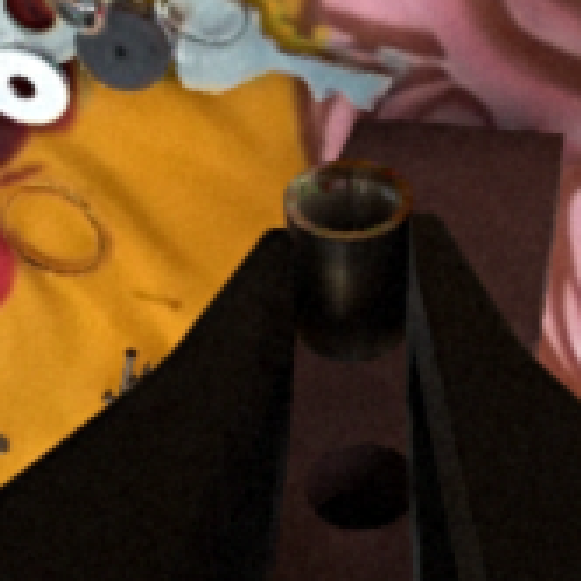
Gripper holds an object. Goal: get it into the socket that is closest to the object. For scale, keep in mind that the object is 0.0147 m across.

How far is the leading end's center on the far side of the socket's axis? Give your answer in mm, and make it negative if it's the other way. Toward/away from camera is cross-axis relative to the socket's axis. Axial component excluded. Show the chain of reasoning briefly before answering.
Leading end at (352, 319), socket at (361, 484)
Gap along the axis ≈ 29.0 mm
Pushed straight in, it lands at (361, 458)
Its miss has a component of 26.0 px away from the camera
Scale that way ≈ 5.37 px/mm
Offset = 26.0 / 5.37 = 4.8 mm
Final answer: 4.8
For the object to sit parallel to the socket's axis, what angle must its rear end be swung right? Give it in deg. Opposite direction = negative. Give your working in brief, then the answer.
Leading end at (352, 319)
10 mm back along its center line: (350, 261)
If it were straight, that would be at (348, 260)
The difference has a component of 1.6 px right
At about 8.43 px/mm, that's 1.6 / 8.43 = 0.2 mm
Its rear end leans asin(0.2 / 10) = 1° that way, so its leading end points left
Final answer: -1
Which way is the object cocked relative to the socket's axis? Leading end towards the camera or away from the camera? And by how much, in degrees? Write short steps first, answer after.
If it were straight, the object would be seen about 46° from end-on
It's seen about 44° from end-on
Its rear end leans 46 - 44 = 2° towards the camera, so its leading end points away from the camera
Final answer: Away, 2°
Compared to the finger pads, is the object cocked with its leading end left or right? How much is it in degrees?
Right, 2°
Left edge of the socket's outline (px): (303, 487)
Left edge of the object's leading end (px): (293, 321)
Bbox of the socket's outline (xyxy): [304, 442, 418, 529]
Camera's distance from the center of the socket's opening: 14.6 cm
